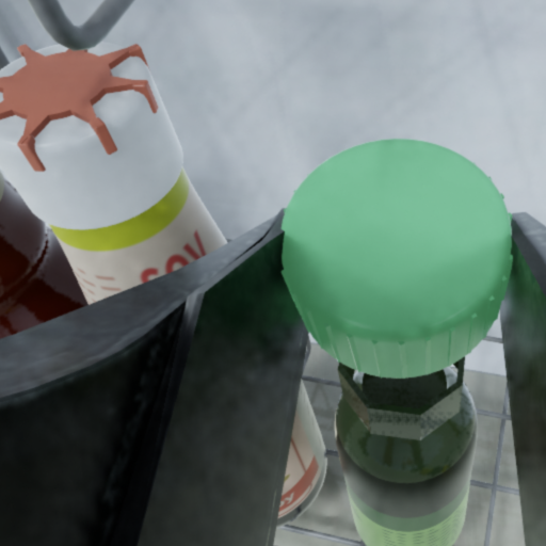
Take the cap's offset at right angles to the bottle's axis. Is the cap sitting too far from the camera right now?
No
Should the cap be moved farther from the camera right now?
Yes
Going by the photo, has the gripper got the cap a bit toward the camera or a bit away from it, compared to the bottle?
A bit toward the camera, 8 mm.
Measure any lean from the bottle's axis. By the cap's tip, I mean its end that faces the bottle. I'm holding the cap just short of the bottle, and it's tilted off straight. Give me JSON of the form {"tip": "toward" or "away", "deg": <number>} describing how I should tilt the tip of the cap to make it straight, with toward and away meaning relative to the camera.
{"tip": "toward", "deg": 9}
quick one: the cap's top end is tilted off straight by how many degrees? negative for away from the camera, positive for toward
+9°
